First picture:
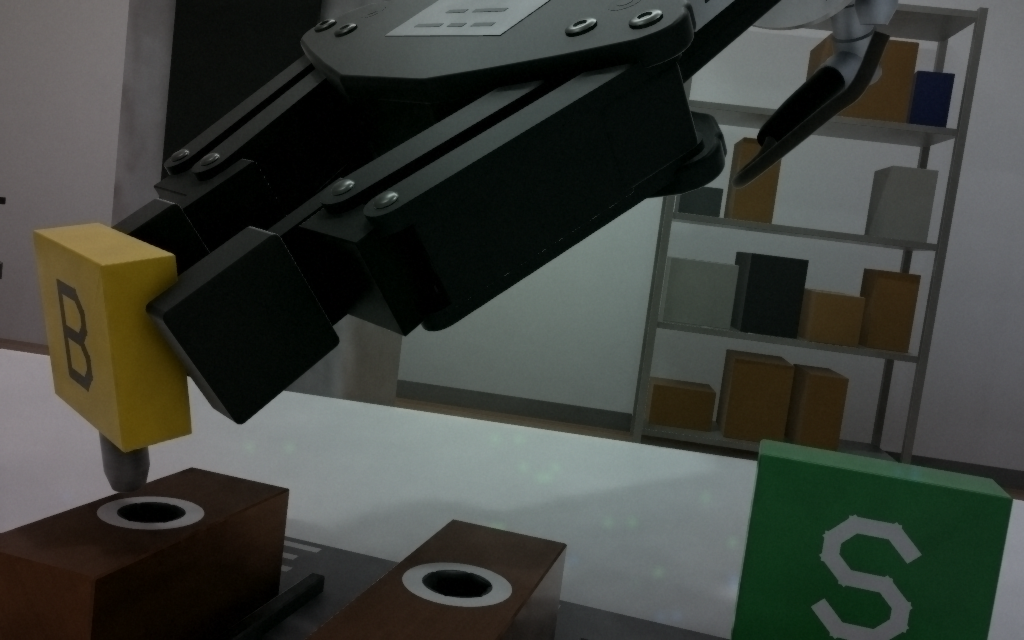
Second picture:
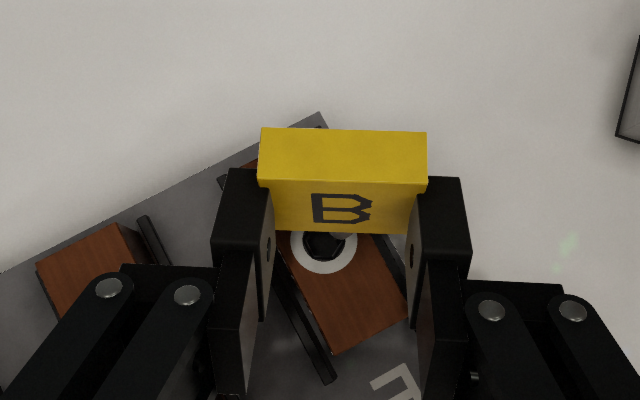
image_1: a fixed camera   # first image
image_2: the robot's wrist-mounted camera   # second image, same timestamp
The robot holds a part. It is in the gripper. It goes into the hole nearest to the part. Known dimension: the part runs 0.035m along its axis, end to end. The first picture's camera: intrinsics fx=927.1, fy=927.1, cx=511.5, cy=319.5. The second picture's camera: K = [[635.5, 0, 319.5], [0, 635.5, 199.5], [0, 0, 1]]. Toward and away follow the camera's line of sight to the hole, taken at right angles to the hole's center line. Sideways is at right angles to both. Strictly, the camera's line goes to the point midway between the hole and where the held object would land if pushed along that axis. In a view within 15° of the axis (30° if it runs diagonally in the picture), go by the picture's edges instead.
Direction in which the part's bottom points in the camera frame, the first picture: [-0.01, 0.96, 0.29]
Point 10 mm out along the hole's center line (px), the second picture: [326, 235]
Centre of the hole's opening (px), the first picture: [151, 512]
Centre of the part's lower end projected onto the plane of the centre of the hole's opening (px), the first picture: [127, 506]
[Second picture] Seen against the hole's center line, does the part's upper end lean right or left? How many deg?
Left, 3 degrees
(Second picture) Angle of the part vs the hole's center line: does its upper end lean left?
Yes
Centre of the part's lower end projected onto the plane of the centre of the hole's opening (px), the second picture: [340, 231]
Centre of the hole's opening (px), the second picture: [324, 240]
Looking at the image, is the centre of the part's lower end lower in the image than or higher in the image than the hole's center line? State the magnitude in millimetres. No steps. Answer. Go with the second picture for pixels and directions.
Higher, 2.0 mm
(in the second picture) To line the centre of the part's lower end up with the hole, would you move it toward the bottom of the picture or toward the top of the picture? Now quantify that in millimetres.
Down, 2.0 mm
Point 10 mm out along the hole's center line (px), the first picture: [158, 442]
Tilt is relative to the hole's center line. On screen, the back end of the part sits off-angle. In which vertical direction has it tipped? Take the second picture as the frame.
Up
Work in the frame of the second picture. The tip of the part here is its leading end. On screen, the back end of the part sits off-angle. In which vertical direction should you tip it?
Down
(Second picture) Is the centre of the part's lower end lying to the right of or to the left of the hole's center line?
Right
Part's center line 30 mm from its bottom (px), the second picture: [342, 167]
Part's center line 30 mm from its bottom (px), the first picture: [104, 278]
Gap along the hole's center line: 3.0 mm
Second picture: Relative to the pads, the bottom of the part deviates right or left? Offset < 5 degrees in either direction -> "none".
none
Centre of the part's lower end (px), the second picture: [341, 229]
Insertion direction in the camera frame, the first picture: [-0.13, 0.99, 0.10]
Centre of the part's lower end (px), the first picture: [129, 486]
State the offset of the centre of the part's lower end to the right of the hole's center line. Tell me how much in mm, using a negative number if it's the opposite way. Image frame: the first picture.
-3.2
